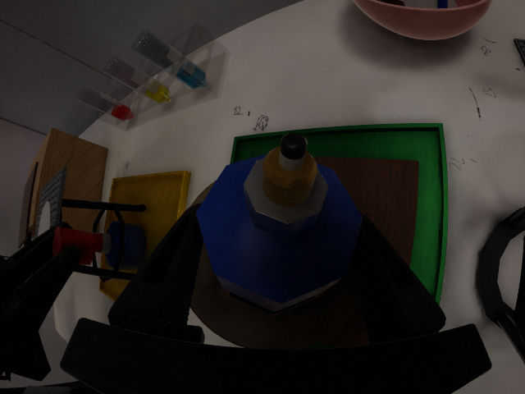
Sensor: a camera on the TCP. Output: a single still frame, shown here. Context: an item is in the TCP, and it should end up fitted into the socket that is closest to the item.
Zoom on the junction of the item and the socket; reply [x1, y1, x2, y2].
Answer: [90, 100, 380, 390]
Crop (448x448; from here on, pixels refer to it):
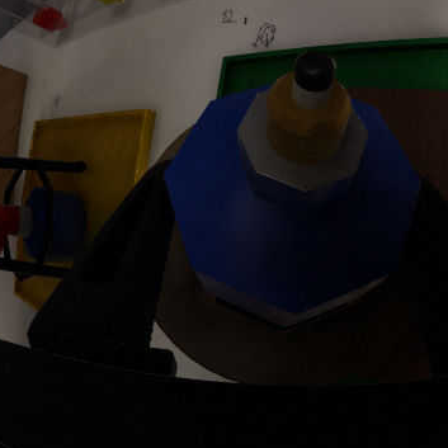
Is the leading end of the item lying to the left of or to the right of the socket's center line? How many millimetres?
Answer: 0 mm
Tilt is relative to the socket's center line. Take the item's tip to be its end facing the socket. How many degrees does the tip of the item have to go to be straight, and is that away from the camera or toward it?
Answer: 4.2°, away from the camera
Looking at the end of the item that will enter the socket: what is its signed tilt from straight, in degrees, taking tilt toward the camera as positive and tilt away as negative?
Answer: 4.2°
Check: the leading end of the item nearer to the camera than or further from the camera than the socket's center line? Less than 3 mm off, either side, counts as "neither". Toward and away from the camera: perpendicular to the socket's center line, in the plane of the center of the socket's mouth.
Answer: neither
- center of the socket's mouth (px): (285, 228)
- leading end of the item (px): (286, 224)
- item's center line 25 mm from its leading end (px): (292, 193)
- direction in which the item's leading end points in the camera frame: [-0.02, 0.51, 0.86]
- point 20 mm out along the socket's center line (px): (289, 210)
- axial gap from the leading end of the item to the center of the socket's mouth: 4 mm
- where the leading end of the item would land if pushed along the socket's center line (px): (286, 226)
